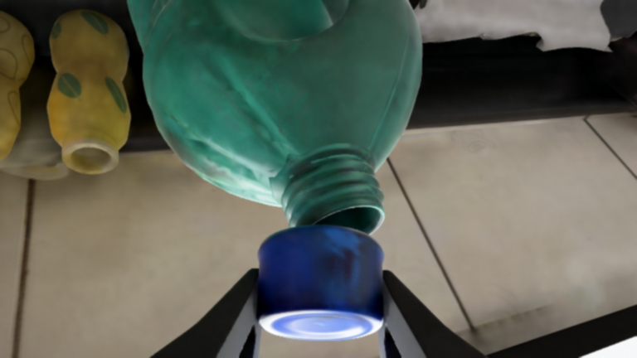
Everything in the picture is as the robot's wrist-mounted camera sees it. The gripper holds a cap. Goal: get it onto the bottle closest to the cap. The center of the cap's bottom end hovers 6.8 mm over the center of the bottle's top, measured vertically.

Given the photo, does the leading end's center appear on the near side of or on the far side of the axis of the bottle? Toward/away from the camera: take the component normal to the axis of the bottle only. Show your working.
Leading end at [320, 252], bottle at [343, 229]
Gap along the axis ≈ 6.8 mm
Pushed straight on, it lands at [314, 231]
Its miss has a component of 7.9 px to the near side
Scale that way ≈ 1.44 px/mm
Offset = 7.9 / 1.44 = 5.5 mm
So: Near side

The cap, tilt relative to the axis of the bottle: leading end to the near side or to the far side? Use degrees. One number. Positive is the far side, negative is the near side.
3

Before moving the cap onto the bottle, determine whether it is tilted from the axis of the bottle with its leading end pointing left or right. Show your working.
Leading end at [320, 252]
20 mm back along its center line: [319, 326]
If it were straight, that would be at [343, 323]
The difference has a component of 23.7 px left
At about 3.96 px/mm, that's 23.7 / 3.96 = 6.0 mm
Its tail end leans asin(6.0 / 20) = 17° that way, so its leading end points right
So: Right

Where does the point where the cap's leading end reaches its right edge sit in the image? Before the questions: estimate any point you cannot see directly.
[383, 249]

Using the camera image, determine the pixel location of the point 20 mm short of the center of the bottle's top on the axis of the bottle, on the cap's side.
[366, 292]

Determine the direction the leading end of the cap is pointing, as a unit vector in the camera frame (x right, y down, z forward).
[0.02, -0.83, 0.56]

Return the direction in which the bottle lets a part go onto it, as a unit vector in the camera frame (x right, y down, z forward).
[-0.29, -0.80, 0.53]
